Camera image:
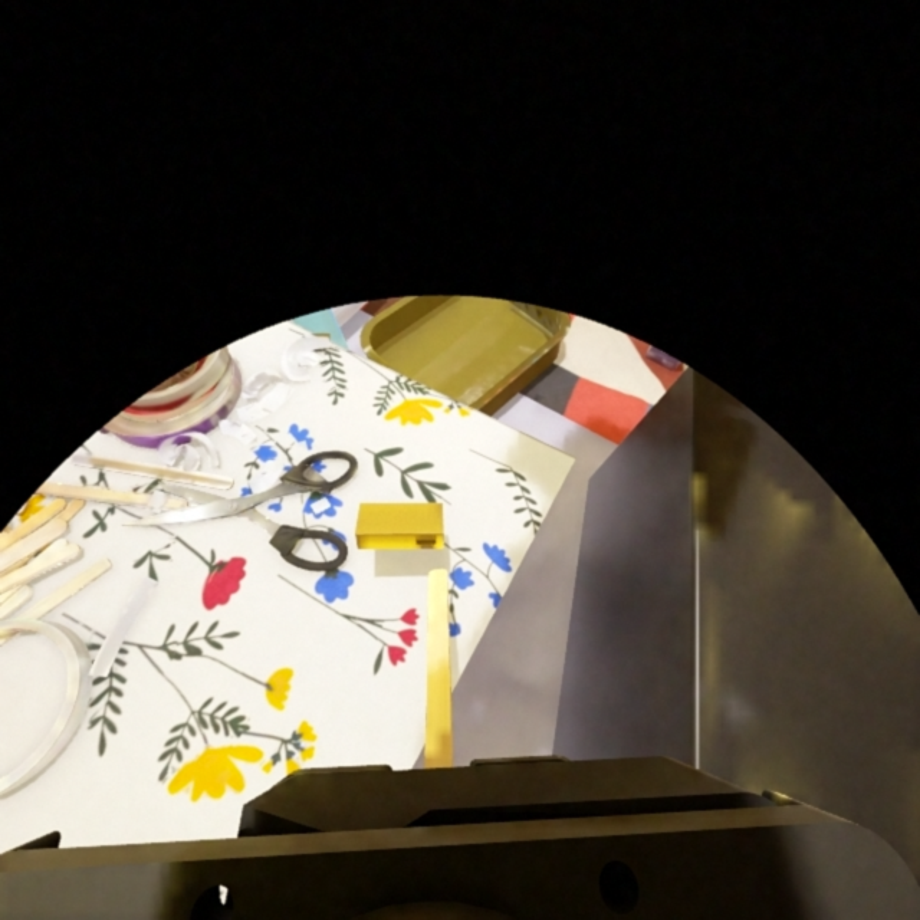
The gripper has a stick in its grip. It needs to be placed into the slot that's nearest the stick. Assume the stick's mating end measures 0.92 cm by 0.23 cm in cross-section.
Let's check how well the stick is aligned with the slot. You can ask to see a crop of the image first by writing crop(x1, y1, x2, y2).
crop(380, 510, 530, 660)
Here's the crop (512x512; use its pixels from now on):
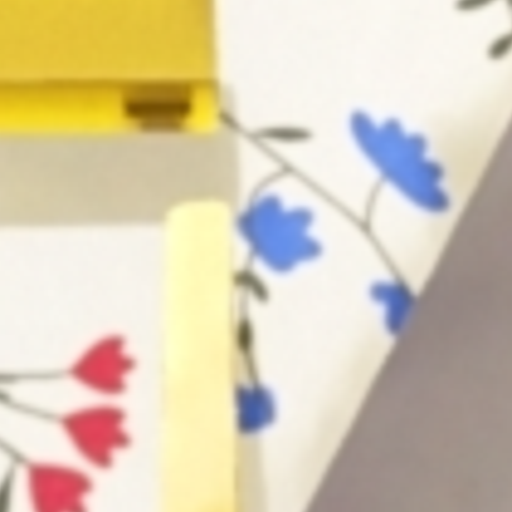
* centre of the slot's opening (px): (158, 108)
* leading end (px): (199, 207)
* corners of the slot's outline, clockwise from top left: (123, 101), (193, 100), (192, 115), (123, 116)
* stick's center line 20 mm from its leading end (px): (199, 325)
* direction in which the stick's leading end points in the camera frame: [-0.05, -0.56, 0.83]
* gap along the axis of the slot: 17.8 mm
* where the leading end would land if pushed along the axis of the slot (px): (197, 107)
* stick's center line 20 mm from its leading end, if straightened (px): (201, 336)
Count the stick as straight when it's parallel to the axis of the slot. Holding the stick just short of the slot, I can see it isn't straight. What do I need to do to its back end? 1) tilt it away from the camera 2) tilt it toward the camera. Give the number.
1
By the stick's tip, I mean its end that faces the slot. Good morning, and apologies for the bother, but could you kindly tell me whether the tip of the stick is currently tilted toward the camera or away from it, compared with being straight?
Away
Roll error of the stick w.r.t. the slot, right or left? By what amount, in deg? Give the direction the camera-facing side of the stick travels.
Can't tell exactly from this view: probably between 30° left and 1° right. A closer look or another angle would help.
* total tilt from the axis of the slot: 8°
